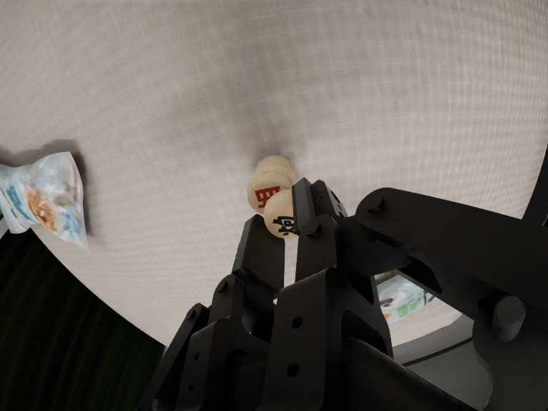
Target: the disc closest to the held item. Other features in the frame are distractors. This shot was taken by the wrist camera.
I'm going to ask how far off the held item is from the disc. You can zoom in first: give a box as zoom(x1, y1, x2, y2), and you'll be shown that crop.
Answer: zoom(200, 140, 340, 280)
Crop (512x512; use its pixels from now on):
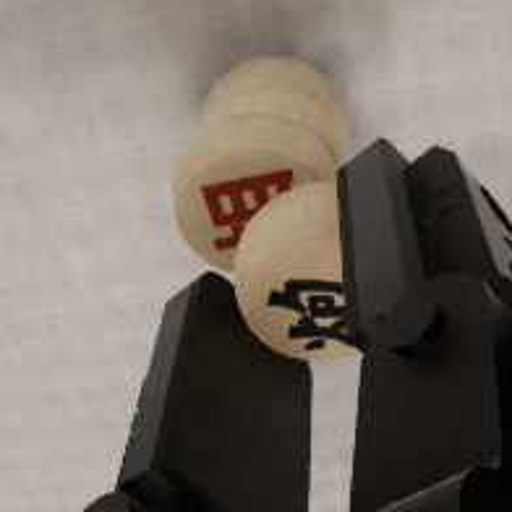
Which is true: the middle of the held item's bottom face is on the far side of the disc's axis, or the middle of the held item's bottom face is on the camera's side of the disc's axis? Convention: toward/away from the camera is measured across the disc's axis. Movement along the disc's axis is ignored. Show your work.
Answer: Leading end at (322, 248), disc at (255, 217)
Gap along the axis ≈ 6.3 mm
Pushed straight on, it lands at (320, 221)
Its miss has a component of 4.9 px away from the camera
Scale that way ≈ 5.7 px/mm
Offset = 4.9 / 5.7 = 0.9 mm
So: Far side
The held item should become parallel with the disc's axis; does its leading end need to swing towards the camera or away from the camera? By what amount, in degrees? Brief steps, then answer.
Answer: Leading end at (322, 248)
10 mm back along its center line: (332, 297)
If it were straight, that would be at (326, 297)
The difference has a component of 0.2 px away from the camera
At about 5.9 px/mm, that's 0.2 / 5.9 = 0.0 mm
Its tail end leans asin(0.0 / 10) = 0° that way
So: 0 degrees
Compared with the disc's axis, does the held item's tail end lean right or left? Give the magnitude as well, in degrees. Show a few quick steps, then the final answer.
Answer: Leading end at (322, 248)
10 mm back along its center line: (332, 297)
If it were straight, that would be at (326, 297)
The difference has a component of 5.9 px right
At about 7.86 px/mm, that's 5.9 / 7.86 = 0.8 mm
Its tail end leans asin(0.8 / 10) = 5° that way, so its leading end points left
So: 5 degrees right
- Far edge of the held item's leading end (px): (322, 312)
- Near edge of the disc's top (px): (252, 147)
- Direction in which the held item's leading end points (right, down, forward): [-0.07, -0.61, 0.79]
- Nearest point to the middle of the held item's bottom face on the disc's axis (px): (255, 245)
